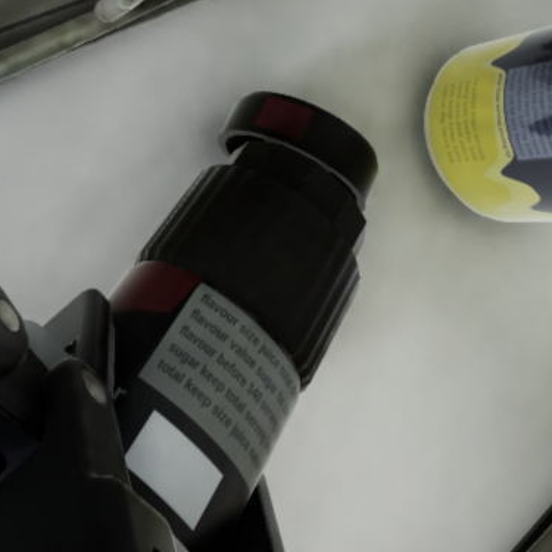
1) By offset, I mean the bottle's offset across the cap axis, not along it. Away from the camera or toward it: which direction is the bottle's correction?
Away from the camera.

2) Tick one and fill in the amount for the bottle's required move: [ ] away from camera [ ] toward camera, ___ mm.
Away from camera, 19.3 mm

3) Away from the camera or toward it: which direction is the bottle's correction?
Away from the camera.

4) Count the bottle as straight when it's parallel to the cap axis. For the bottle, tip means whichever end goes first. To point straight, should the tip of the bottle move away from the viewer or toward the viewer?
toward

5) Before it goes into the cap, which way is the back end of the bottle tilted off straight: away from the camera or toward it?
The back end is tilted 12° toward the camera.

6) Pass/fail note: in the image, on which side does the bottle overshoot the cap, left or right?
Right

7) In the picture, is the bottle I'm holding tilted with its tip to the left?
No
